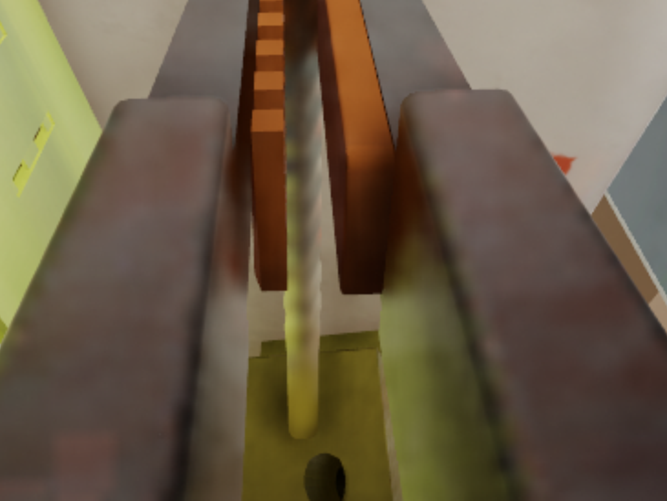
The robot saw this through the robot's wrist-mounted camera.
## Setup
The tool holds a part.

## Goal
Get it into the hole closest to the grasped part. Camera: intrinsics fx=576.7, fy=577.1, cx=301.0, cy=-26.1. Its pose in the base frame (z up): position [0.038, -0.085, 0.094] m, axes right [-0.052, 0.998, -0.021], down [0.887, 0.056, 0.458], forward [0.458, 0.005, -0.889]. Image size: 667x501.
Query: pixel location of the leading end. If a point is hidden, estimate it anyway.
(303, 424)
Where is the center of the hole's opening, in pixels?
(325, 480)
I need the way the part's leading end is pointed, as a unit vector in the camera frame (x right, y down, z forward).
[0.00, 0.91, 0.42]
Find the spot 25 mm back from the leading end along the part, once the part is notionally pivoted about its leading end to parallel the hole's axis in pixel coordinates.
(270, 409)
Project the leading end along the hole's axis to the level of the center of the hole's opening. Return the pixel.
(306, 426)
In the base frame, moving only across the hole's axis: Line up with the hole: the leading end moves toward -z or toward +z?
+z
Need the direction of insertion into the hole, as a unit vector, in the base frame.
[0.91, 0.24, -0.35]
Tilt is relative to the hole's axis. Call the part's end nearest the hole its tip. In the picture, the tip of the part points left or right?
left
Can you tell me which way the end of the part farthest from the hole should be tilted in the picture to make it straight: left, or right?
Left
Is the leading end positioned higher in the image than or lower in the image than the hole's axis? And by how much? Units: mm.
higher, 7 mm
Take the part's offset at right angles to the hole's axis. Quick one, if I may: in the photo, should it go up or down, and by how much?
Down, 7 mm
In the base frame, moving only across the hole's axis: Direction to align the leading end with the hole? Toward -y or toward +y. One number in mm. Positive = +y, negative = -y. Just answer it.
3
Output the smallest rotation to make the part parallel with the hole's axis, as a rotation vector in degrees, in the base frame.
[-2, 23, 11]
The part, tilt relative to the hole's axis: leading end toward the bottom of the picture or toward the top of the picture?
down
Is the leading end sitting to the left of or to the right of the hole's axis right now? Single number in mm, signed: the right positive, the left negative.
-3
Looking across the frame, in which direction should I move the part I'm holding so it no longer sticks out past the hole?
To the right.
